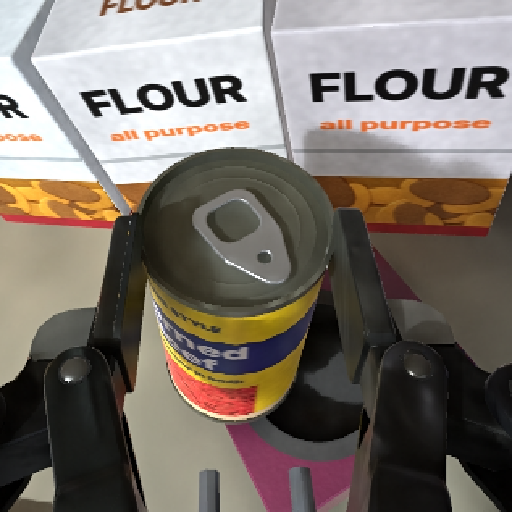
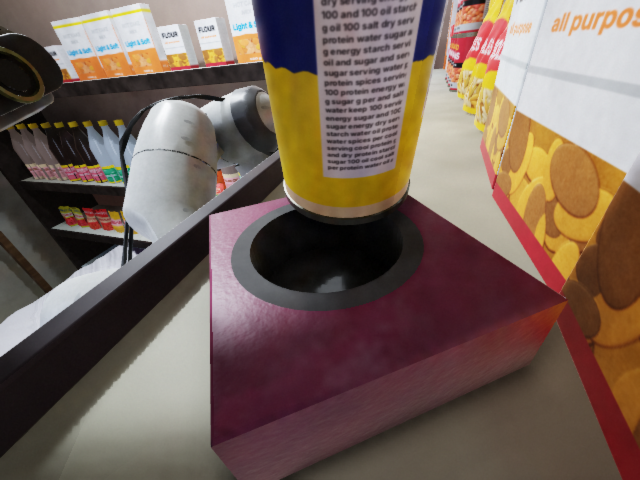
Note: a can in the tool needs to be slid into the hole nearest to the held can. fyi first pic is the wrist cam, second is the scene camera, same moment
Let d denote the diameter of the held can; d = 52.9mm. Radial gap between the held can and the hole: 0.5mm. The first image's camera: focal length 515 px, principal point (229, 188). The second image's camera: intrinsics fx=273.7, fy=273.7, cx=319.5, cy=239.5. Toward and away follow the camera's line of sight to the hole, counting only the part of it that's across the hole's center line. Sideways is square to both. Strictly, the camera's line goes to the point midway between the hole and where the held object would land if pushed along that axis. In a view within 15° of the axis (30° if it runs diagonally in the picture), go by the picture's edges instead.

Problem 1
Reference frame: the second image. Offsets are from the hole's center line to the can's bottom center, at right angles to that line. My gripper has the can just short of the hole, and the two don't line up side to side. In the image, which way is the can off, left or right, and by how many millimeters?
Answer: Right, 9 mm
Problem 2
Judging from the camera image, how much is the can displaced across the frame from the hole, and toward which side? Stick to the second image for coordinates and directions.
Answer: 9 mm toward the right
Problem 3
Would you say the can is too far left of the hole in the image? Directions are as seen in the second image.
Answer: No
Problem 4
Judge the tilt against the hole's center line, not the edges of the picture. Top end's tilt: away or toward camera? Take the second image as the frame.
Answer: toward
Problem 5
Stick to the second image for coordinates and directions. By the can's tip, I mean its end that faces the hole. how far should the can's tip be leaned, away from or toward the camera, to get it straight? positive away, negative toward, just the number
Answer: -13°
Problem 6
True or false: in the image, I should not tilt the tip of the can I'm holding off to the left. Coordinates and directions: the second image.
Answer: True
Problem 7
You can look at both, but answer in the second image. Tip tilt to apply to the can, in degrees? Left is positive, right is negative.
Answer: -2°
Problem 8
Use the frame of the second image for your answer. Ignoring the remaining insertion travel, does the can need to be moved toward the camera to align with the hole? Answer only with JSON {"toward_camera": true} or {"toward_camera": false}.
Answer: {"toward_camera": true}
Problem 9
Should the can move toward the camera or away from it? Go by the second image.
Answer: toward
